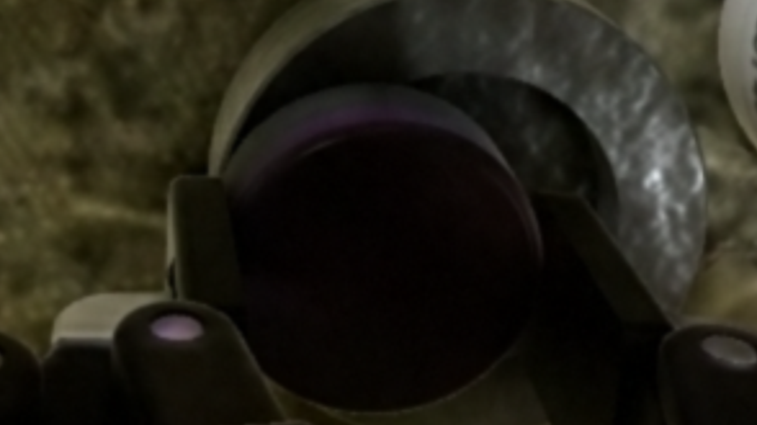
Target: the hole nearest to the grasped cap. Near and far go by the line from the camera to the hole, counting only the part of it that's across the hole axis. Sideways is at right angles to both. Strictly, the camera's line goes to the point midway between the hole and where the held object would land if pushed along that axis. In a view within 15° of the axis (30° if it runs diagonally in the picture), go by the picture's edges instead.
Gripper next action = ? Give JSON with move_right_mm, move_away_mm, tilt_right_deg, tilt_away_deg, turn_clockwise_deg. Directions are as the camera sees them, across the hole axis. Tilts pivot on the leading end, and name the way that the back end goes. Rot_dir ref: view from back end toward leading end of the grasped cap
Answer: {"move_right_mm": 11.6, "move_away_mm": 5.8, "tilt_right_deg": 0, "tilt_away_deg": -4, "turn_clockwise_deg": 0}
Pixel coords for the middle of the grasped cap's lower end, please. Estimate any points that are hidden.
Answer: (362,224)
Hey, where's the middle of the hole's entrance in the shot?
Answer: (460,223)
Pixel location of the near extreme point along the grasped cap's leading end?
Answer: (303,94)
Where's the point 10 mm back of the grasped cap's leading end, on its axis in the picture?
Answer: (376,262)
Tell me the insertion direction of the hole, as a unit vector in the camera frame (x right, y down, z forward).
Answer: [0.01, -0.21, 0.98]
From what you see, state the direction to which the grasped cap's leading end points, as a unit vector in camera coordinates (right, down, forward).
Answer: [-0.02, -0.27, 0.96]
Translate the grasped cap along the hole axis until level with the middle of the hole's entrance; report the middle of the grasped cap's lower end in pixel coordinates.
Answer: (361,219)
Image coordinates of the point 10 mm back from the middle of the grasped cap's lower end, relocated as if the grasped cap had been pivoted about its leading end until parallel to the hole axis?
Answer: (374,257)
